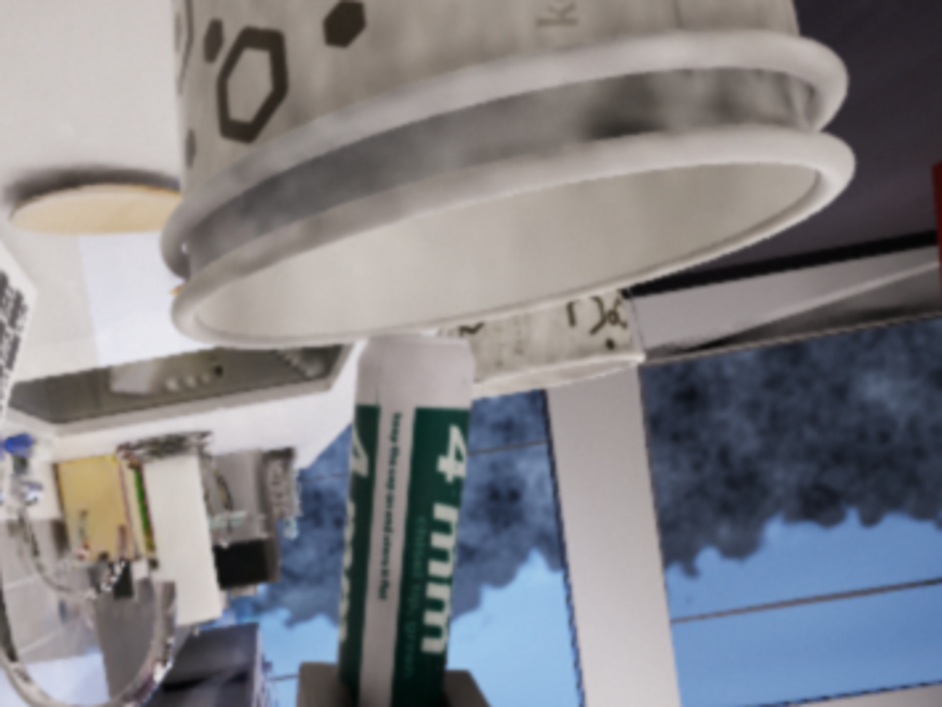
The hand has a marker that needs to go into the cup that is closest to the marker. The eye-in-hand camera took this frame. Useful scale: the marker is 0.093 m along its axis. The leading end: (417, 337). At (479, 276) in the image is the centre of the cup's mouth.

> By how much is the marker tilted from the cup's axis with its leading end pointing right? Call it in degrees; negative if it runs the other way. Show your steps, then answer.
Leading end at (417, 337)
50 mm back along its center line: (391, 653)
If it were straight, that would be at (461, 657)
The difference has a component of 70.2 px left
At about 6.36 px/mm, that's 70.2 / 6.36 = 11.0 mm
Its tail end leans asin(11.0 / 50) = 13° that way, so its leading end points right
=> 13
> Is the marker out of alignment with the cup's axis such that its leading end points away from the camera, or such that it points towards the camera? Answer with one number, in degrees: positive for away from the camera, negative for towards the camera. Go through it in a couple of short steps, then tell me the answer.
If it were straight, the marker would be seen about 82° from end-on
It's seen about 87° from end-on
Its tail end leans 87 - 82 = 5° away from the camera, so its leading end points towards the camera
=> -5
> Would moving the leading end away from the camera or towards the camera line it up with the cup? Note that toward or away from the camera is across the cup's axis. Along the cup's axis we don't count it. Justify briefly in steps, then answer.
Leading end at (417, 337), cup at (479, 276)
Gap along the axis ≈ 6.0 mm
Pushed straight in, it lands at (412, 297)
Its miss has a component of 6.3 px away from the camera
Scale that way ≈ 1.28 px/mm
Offset = 6.3 / 1.28 = 4.9 mm
=> towards
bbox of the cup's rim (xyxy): [192, 157, 822, 346]
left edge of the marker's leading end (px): (365, 336)
